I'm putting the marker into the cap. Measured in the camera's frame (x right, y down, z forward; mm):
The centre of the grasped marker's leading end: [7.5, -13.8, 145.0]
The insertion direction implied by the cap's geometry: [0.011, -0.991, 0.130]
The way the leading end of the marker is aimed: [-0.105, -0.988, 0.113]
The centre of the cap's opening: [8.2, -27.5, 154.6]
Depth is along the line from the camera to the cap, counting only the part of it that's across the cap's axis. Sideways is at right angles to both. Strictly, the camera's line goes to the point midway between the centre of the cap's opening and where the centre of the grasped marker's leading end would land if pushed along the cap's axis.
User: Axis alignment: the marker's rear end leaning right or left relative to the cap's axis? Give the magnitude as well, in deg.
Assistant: Right, 7 degrees

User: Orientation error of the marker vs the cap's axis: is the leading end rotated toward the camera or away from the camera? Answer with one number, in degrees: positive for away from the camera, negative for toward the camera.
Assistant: -1

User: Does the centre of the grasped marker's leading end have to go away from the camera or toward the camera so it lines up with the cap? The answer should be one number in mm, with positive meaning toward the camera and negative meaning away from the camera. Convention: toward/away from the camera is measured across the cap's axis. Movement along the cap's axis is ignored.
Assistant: -7.7
